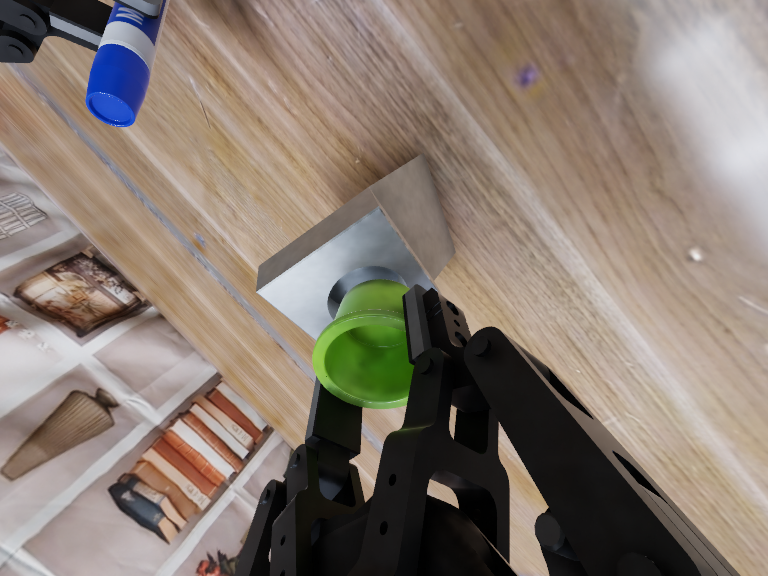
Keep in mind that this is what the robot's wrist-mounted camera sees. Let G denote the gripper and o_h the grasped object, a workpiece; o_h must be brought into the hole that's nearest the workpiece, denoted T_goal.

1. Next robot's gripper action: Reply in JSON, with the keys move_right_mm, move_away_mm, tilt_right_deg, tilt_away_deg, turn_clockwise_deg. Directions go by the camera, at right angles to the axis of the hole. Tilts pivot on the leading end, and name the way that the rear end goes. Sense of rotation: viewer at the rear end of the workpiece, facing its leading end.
{"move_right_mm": -4.2, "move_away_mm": 6.2, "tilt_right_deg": 14, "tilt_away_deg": 8, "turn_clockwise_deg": 0}
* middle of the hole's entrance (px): [368, 300]
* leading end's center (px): [381, 314]
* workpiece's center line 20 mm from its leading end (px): [379, 342]
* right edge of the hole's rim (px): [407, 288]
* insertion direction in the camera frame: [-0.23, -0.58, 0.78]
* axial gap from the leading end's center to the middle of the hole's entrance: 20.0 mm
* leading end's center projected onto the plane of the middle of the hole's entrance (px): [373, 289]
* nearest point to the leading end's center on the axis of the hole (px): [376, 325]
